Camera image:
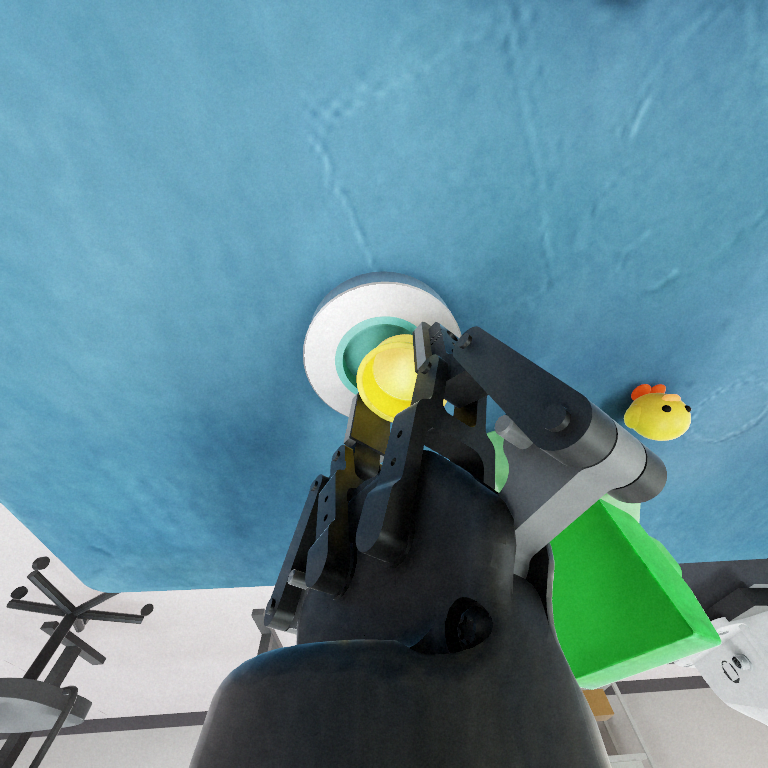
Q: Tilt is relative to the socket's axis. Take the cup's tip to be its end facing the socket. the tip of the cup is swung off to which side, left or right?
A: right
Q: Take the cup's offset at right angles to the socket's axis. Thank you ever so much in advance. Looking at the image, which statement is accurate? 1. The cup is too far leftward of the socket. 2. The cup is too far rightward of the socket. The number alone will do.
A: 2
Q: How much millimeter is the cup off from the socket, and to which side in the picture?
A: 12.0 mm to the right
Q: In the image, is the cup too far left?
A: No
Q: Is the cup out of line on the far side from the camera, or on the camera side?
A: On the far side from the camera, 3.5 mm.
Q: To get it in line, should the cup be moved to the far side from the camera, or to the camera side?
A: To the camera side, 3.5 mm.
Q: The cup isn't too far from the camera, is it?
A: Yes, it is.
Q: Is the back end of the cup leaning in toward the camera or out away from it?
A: toward
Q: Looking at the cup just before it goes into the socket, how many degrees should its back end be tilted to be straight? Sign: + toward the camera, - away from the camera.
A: -5°
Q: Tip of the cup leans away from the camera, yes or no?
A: Yes
